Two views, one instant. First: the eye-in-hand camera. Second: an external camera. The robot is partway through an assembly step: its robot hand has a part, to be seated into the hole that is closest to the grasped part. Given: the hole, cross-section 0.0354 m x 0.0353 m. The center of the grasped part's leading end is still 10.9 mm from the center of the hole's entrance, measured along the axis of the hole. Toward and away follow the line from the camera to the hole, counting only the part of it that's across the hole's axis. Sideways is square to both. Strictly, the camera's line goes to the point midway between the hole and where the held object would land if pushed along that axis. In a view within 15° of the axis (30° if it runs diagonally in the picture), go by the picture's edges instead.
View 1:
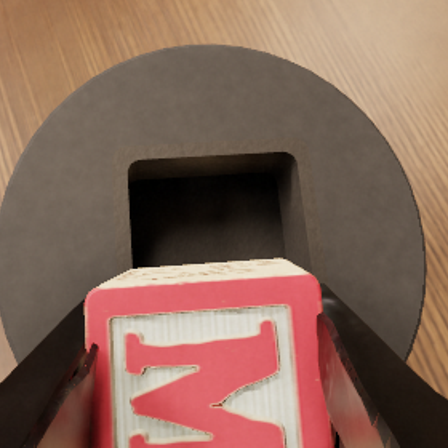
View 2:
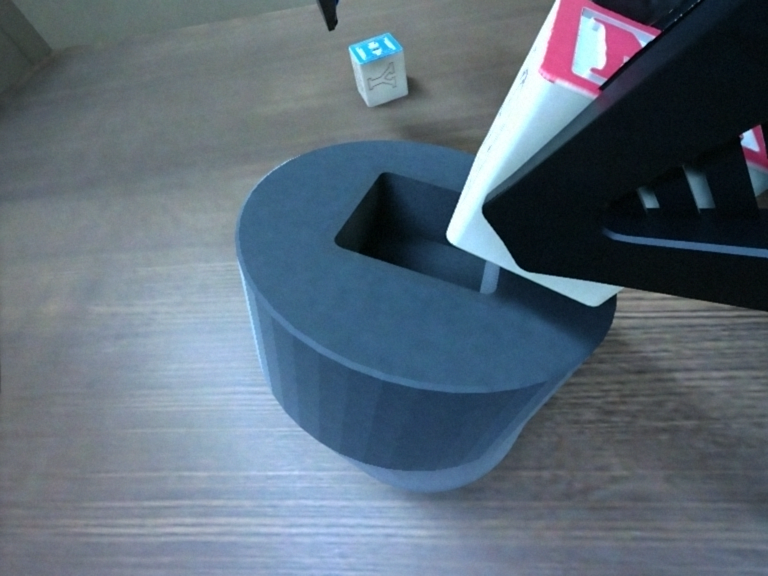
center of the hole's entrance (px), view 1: [221, 241]
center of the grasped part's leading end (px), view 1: [212, 352]
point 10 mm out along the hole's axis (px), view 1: [229, 234]
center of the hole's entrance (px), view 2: [429, 223]
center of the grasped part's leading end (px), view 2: [531, 221]
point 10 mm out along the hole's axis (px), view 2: [439, 185]
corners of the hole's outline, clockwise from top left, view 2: [383, 170], [509, 206], [494, 297], [329, 244]
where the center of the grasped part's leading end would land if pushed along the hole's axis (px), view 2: [511, 261]
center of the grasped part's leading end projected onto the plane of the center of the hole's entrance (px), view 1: [204, 350]
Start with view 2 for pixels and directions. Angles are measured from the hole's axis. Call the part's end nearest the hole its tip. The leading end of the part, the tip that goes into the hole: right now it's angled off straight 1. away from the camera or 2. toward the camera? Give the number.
1
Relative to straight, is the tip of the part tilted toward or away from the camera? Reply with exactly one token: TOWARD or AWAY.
AWAY
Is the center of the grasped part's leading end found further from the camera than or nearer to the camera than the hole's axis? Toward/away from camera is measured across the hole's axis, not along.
nearer
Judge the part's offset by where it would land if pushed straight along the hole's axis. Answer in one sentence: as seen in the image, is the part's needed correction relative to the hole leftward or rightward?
Its needed correction is leftward.
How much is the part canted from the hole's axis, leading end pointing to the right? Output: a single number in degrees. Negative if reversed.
-9
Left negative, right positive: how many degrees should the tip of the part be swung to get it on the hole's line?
9°
